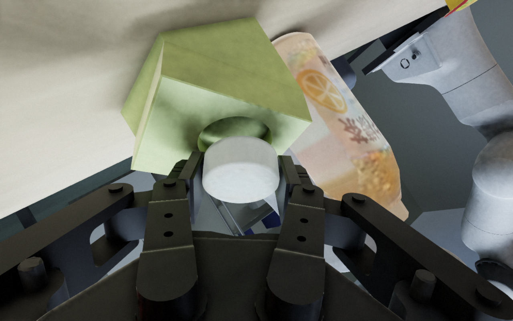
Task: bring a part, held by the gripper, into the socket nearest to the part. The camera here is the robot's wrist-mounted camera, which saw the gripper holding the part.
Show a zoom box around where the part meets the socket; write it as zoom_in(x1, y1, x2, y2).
zoom_in(190, 70, 330, 210)
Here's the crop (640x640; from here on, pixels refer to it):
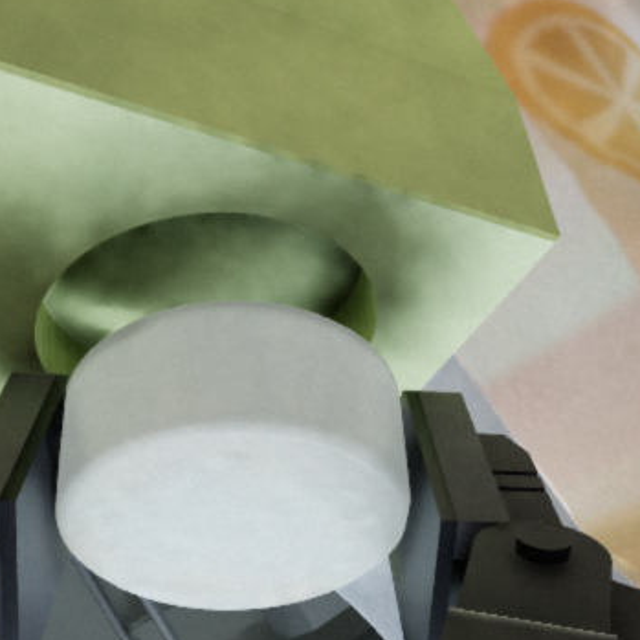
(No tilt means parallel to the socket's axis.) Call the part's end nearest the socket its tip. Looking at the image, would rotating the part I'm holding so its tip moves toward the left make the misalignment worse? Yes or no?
No
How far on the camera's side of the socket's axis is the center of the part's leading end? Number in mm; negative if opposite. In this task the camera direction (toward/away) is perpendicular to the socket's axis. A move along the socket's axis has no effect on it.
-3.8
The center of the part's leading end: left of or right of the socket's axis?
Right
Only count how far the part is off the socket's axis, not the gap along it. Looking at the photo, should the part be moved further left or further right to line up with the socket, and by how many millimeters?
Further left, 1.9 mm
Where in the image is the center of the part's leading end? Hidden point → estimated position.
(232, 407)
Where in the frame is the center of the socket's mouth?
(208, 334)
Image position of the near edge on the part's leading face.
(221, 296)
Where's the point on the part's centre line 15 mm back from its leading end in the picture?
(234, 516)
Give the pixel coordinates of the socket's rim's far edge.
(219, 431)
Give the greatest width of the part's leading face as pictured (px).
333 px
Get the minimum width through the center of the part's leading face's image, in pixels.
200 px
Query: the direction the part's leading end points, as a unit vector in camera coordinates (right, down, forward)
[-0.04, -0.80, 0.59]
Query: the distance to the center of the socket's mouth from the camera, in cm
15.7 cm
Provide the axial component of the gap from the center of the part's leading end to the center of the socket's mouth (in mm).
8.3 mm
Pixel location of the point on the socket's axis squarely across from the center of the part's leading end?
(214, 389)
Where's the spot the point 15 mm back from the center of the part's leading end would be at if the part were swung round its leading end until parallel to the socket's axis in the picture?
(245, 516)
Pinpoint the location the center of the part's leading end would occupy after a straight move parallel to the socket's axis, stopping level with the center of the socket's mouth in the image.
(226, 352)
